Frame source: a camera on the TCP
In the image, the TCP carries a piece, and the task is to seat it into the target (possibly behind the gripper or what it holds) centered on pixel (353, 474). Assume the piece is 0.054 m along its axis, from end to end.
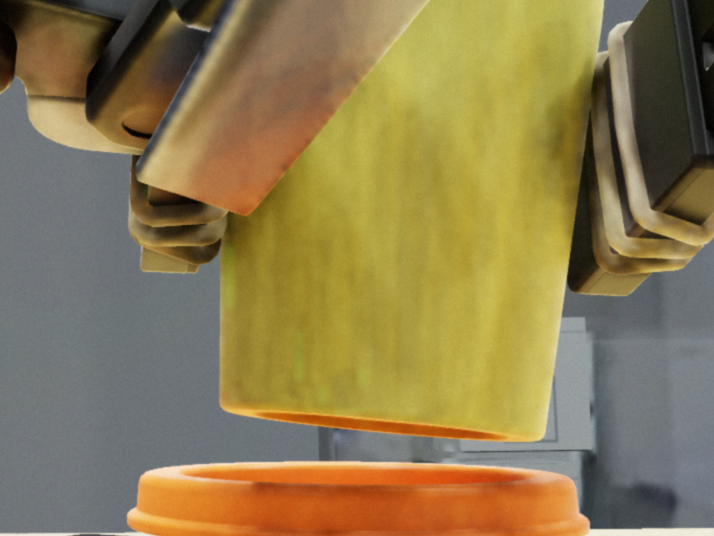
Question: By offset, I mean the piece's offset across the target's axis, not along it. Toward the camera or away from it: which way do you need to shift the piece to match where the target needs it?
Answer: Away

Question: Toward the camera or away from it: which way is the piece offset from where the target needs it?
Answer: Toward

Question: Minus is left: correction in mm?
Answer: -3.0 mm

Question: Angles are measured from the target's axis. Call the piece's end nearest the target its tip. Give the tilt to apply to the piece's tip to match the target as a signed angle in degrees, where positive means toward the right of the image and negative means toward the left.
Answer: +6°

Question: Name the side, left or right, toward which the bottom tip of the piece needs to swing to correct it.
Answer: right

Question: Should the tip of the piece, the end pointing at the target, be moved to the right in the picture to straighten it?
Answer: Yes

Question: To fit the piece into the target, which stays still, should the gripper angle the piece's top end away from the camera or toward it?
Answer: Angle the top end 4 degrees toward the camera.
